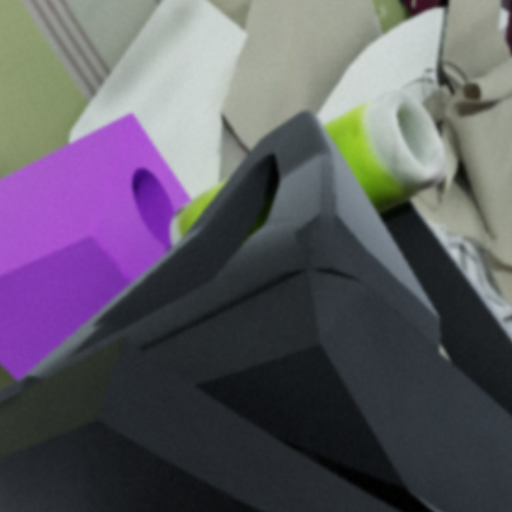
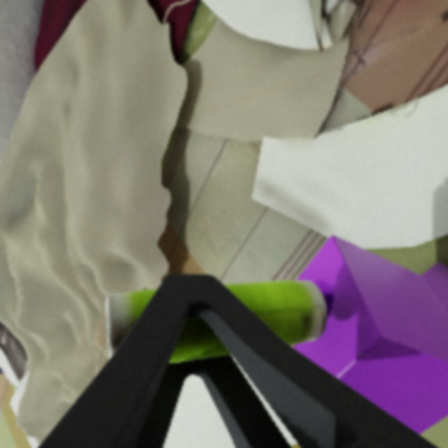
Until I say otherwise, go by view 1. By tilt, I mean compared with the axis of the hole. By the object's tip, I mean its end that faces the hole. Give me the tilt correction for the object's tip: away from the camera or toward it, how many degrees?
Toward the camera, 23.0°

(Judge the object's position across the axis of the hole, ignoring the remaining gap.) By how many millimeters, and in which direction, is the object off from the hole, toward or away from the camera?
8 mm toward the camera

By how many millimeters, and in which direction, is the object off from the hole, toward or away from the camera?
8 mm toward the camera

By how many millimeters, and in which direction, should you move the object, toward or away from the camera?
8 mm away from the camera

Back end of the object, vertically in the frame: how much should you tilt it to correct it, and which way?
3.8°, down

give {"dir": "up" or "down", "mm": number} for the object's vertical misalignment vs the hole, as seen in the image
{"dir": "down", "mm": 13}

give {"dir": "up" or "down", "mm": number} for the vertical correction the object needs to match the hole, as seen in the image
{"dir": "up", "mm": 13}
